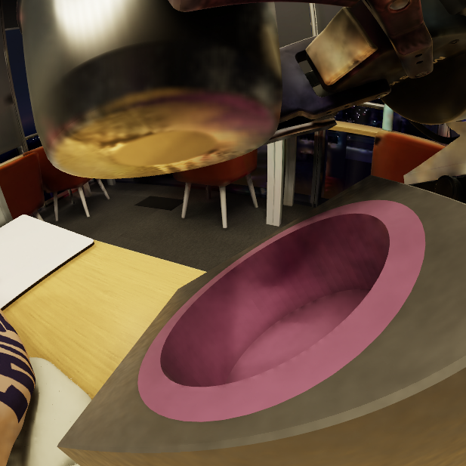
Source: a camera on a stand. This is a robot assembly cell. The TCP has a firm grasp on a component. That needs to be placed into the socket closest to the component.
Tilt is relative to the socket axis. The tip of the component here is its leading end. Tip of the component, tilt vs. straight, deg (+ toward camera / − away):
5°

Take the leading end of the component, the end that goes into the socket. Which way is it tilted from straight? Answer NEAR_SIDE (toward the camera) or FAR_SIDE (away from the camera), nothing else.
NEAR_SIDE

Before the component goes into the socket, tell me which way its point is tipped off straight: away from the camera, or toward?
Toward

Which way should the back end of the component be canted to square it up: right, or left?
It should be canted left.

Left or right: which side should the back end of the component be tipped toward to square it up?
Left

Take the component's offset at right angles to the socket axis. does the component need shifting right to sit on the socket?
yes

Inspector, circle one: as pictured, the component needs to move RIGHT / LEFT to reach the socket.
Right

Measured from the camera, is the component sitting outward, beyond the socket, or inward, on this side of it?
Inward

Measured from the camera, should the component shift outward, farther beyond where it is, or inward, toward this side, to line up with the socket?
Outward
